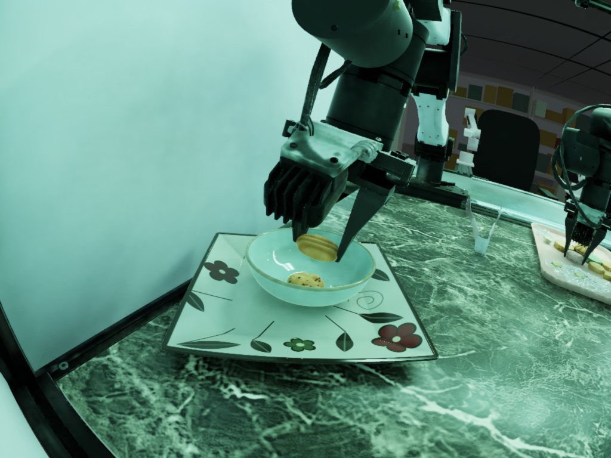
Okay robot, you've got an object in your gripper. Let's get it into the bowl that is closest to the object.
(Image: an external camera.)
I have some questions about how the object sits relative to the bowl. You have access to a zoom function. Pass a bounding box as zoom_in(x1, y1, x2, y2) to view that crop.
zoom_in(240, 160, 490, 410)
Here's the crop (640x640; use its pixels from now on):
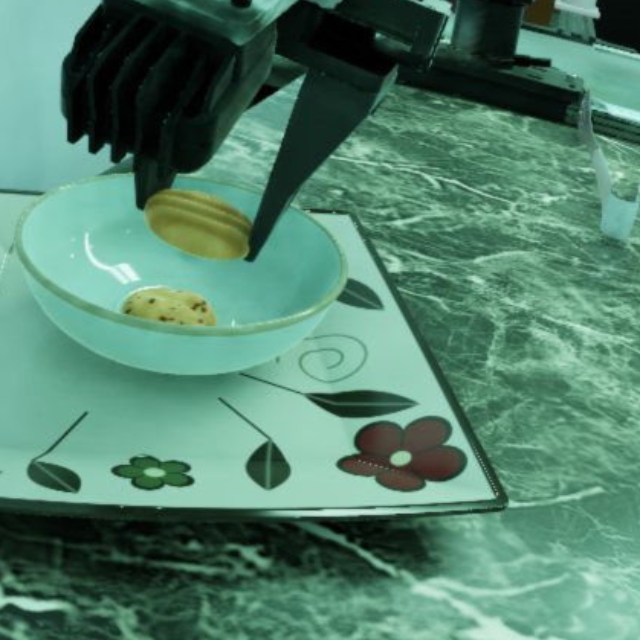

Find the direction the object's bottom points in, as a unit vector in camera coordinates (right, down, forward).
[-0.29, 0.88, 0.38]

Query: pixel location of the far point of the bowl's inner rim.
x=191, y=177

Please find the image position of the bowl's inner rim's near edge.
x=172, y=325

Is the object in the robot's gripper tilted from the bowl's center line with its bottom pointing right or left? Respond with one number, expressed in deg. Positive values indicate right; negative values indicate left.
-12

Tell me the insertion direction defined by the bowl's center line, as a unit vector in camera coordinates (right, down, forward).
[-0.09, 0.92, 0.39]

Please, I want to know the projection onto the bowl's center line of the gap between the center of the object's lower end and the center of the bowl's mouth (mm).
12

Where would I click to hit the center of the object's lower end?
x=197, y=232

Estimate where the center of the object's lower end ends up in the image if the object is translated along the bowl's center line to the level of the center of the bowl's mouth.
x=194, y=262

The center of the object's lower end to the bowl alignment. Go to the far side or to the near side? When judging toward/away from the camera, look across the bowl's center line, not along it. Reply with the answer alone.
far side

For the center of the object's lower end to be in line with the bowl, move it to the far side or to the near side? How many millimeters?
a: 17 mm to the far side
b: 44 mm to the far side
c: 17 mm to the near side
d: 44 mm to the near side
a

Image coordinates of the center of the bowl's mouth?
x=183, y=238

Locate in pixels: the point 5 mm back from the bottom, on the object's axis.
x=202, y=219

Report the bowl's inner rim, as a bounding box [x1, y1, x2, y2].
[24, 176, 341, 326]

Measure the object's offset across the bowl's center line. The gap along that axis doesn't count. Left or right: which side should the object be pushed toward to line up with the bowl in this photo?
left

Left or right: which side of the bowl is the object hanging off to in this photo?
right
